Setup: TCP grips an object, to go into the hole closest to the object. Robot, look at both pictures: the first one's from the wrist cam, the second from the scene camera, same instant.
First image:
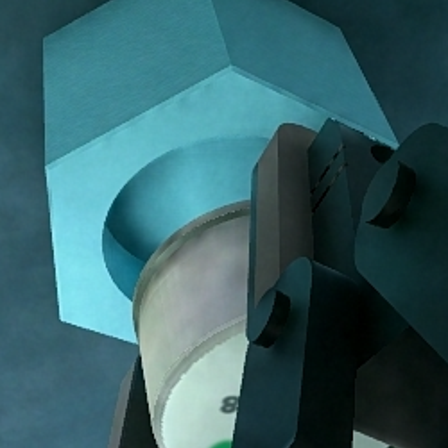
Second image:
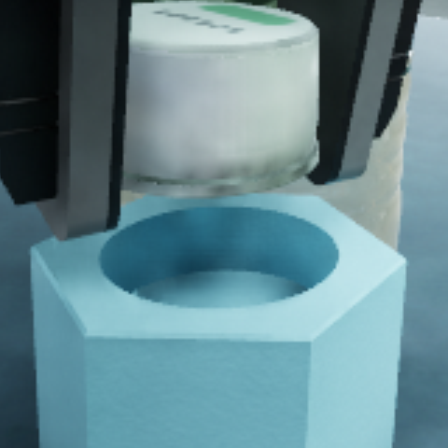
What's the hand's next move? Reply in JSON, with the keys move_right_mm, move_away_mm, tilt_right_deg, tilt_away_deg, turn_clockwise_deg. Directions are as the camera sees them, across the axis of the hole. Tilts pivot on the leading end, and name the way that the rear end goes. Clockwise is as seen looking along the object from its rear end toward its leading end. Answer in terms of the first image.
{"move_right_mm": -2.6, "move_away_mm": 1.7, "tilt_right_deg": 0, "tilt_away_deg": 0, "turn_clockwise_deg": 0}
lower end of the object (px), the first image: [260, 297]
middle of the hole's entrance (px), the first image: [226, 237]
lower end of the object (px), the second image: [202, 155]
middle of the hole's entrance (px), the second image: [222, 251]
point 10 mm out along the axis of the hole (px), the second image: [223, 190]
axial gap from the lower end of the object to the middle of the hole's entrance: 15.6 mm
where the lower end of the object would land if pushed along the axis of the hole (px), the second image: [202, 253]
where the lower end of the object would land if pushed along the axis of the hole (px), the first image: [241, 224]
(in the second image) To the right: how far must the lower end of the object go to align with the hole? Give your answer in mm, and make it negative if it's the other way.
3.0
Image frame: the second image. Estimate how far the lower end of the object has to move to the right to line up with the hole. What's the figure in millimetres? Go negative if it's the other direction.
3.0
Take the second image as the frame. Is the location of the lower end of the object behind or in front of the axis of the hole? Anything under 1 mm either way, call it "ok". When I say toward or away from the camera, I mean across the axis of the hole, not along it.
ok
